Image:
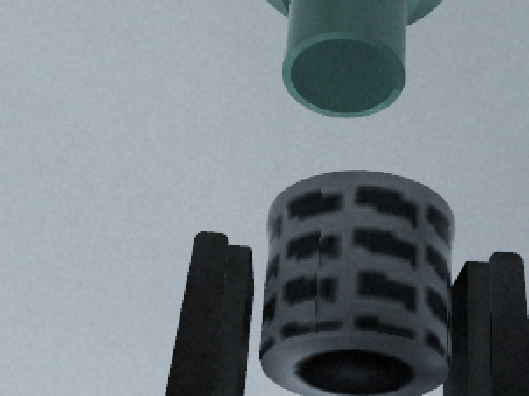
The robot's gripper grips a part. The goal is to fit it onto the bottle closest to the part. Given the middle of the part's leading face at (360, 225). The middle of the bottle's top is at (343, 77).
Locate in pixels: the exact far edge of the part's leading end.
(357, 270)
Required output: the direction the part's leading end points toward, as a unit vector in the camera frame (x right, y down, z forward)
[0.05, -0.85, 0.52]
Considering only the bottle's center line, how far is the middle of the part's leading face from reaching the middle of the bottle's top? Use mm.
27 mm
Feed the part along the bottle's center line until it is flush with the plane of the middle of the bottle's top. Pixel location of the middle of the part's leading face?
(367, 85)
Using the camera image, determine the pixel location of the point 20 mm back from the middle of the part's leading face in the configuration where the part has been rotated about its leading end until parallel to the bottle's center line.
(355, 350)
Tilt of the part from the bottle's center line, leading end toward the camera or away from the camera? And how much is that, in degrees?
toward, 1°
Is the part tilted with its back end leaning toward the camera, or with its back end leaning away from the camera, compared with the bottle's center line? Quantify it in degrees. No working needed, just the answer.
away, 1°
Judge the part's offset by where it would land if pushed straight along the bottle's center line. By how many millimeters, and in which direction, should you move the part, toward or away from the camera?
2 mm toward the camera
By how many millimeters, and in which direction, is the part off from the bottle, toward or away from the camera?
2 mm away from the camera
